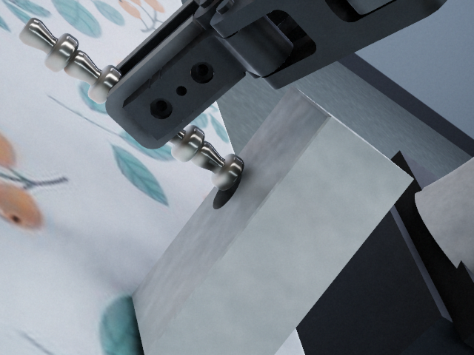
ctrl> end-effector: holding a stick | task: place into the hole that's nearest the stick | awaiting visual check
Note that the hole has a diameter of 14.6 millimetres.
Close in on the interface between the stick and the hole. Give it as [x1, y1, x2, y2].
[140, 80, 300, 240]
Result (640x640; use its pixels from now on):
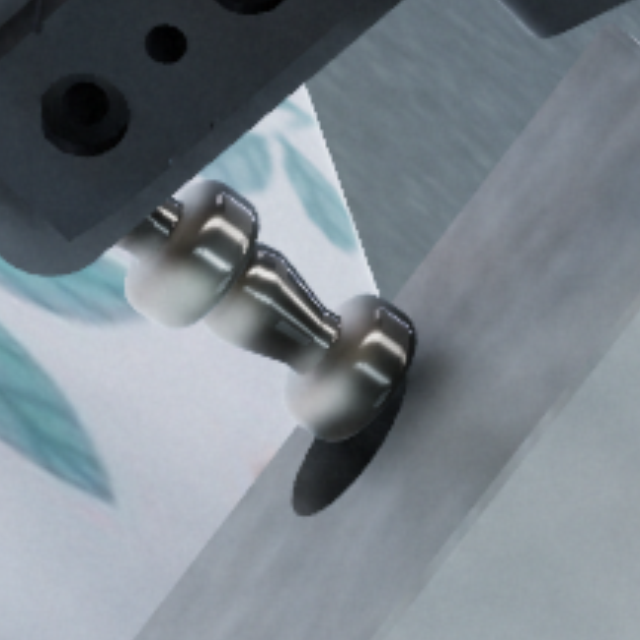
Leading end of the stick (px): (377, 387)
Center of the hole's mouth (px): (348, 439)
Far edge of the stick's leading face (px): (357, 374)
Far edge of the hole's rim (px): (325, 422)
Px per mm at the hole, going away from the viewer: 4.1
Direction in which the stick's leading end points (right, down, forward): [0.77, 0.55, 0.32]
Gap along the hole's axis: 1.4 mm
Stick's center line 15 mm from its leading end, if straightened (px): (227, 282)
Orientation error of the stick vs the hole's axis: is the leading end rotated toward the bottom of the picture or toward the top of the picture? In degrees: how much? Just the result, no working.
1 degree down
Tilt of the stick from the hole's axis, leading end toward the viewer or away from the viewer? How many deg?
0 degrees
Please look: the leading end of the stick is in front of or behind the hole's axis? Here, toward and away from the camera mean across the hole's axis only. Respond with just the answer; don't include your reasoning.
In front
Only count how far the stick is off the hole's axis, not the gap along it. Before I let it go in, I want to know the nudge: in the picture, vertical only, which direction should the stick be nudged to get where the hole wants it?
Down
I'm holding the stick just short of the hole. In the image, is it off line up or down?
up
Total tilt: 1 degree
